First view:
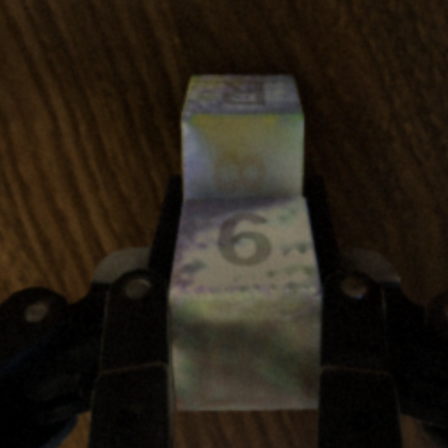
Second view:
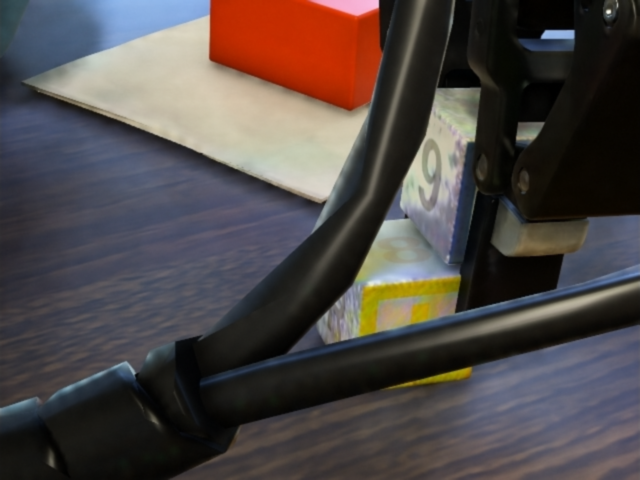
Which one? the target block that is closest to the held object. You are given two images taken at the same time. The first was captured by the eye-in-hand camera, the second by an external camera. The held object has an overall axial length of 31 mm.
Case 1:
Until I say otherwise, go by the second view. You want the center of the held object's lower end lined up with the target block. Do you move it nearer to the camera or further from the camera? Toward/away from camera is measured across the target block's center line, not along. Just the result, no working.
Nearer
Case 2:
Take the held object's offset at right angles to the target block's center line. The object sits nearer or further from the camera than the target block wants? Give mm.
Further, 8.2 mm.
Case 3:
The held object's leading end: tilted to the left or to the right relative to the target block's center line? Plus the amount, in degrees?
Left, 3°
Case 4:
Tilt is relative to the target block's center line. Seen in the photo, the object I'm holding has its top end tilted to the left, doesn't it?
No
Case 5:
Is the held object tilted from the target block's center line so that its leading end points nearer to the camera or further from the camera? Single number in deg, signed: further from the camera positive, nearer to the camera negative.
-1
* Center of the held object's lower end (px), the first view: (245, 247)
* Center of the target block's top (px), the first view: (242, 172)
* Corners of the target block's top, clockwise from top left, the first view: (179, 116), (305, 115), (303, 226), (183, 227)
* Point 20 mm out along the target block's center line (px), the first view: (243, 221)
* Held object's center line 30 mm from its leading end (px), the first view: (246, 352)
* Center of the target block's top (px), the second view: (402, 248)
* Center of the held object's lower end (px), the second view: (479, 233)
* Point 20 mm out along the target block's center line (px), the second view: (409, 169)
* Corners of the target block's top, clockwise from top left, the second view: (321, 224), (438, 213), (486, 272), (362, 286)
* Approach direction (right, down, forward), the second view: [-0.05, 0.88, 0.47]
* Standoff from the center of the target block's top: 1.5 mm
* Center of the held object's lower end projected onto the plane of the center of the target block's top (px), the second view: (479, 239)
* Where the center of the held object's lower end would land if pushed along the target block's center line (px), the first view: (245, 243)
